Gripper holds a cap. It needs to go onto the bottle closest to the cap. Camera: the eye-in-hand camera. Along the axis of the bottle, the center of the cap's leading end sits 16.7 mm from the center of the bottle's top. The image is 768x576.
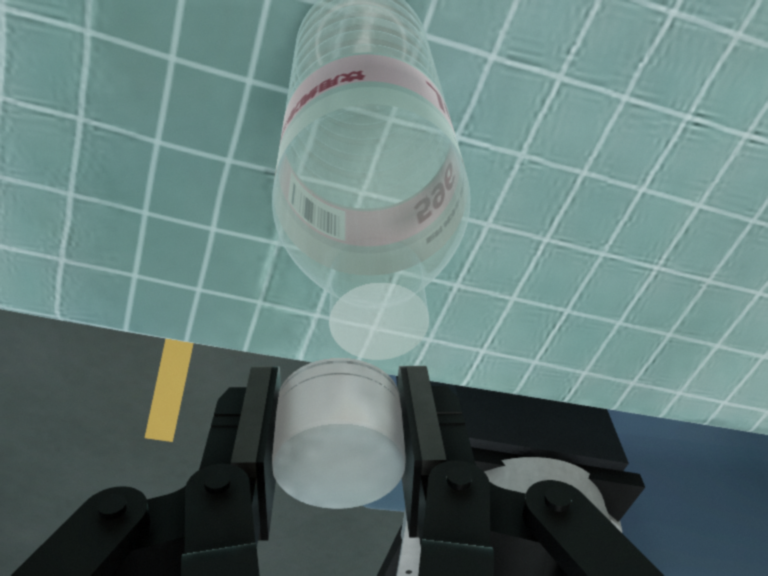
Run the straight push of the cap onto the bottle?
No. Move the cap 10.8 mm right and 11.8 mm toward the camera. Then push it straight on.
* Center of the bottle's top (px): [379, 322]
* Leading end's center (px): [339, 402]
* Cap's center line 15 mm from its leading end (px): [339, 449]
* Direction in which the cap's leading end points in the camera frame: [-0.05, -0.60, 0.80]
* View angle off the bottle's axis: 40°
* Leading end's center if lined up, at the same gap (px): [382, 366]
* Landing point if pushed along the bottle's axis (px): [339, 357]
